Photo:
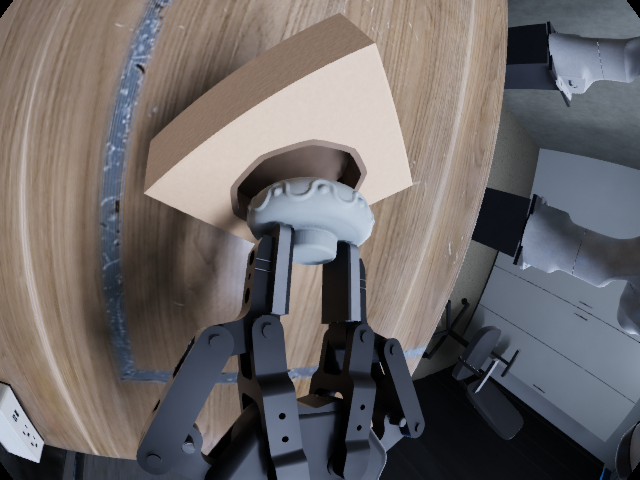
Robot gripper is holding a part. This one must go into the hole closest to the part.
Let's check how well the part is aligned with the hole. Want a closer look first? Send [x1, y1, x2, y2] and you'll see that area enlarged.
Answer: [200, 100, 420, 320]
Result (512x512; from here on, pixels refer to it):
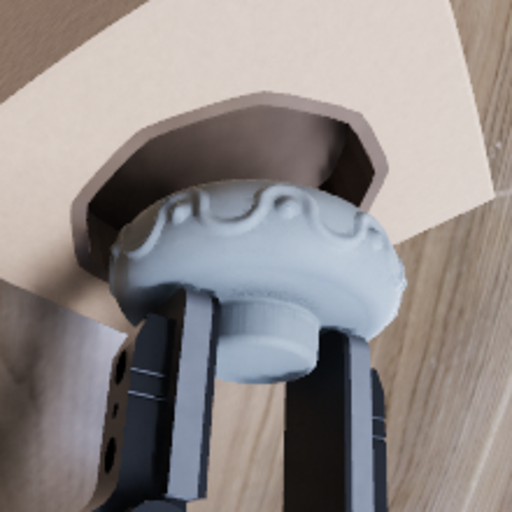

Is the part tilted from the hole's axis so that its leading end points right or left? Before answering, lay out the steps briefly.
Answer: Leading end at (257, 251)
20 mm back along its center line: (253, 336)
If it were straight, that would be at (283, 332)
The difference has a component of 29.8 px left
At about 4.91 px/mm, that's 29.8 / 4.91 = 6.1 mm
Its tail end leans asin(6.1 / 20) = 18° that way, so its leading end points right
=> Right

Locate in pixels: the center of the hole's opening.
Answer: (233, 214)

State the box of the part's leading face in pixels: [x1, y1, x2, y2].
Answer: [129, 173, 386, 307]

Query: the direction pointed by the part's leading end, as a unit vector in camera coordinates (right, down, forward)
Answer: [0.02, -0.91, 0.40]

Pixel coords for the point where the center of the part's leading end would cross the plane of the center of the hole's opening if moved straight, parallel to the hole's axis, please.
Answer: (245, 214)

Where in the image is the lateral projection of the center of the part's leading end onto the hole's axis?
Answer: (245, 252)
